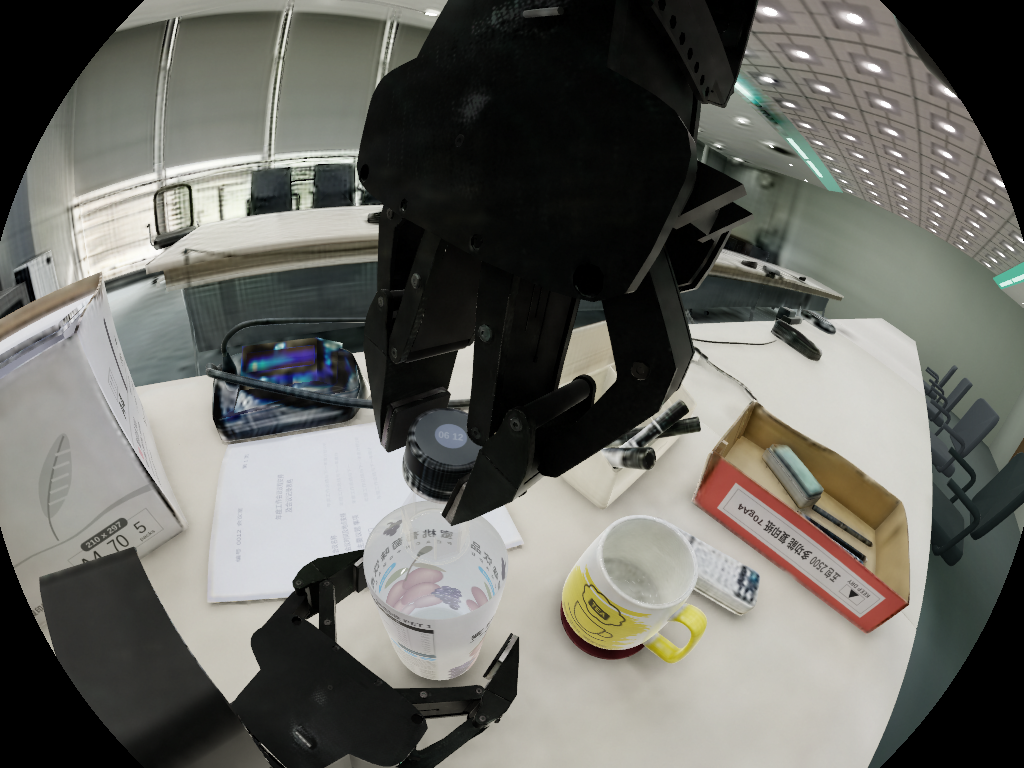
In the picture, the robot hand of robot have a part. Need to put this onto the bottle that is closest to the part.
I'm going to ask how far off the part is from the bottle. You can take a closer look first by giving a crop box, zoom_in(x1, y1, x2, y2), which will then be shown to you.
zoom_in(330, 410, 520, 600)
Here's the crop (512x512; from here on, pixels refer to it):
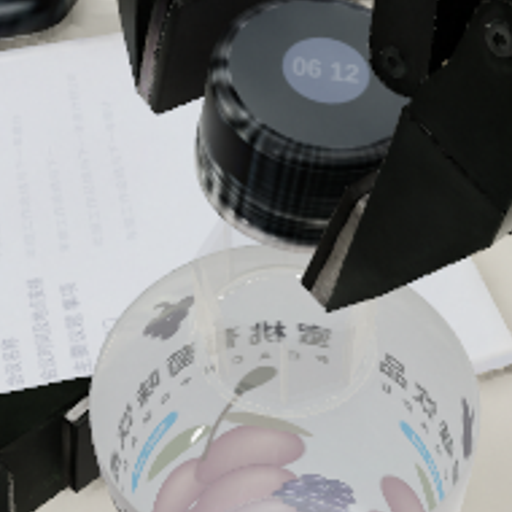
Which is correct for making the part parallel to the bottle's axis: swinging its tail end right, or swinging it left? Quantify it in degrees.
Left, 6°
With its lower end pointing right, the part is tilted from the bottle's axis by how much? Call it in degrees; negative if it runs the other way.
-6
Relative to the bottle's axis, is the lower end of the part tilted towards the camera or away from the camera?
Away
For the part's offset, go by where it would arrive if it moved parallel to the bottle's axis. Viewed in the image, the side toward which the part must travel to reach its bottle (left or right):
Left
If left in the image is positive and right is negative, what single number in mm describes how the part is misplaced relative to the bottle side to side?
-2 mm
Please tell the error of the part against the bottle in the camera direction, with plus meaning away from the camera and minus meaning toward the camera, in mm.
+14 mm
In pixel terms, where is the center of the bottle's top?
(285, 267)
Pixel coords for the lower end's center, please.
(304, 163)
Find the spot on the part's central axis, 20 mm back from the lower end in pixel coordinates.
(325, 71)
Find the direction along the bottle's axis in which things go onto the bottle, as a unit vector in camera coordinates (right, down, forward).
[-0.15, 0.83, 0.54]
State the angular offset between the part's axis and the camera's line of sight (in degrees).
38°
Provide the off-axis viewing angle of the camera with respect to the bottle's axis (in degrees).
36°
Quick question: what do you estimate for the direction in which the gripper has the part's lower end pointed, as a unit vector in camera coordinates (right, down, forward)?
[-0.27, 0.76, 0.59]
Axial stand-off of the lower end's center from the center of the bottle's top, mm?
6 mm
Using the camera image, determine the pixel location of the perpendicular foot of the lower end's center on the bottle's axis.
(285, 240)
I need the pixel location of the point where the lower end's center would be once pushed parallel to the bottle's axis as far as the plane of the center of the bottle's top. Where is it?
(303, 191)
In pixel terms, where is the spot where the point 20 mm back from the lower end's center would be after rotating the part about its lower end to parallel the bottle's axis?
(308, 60)
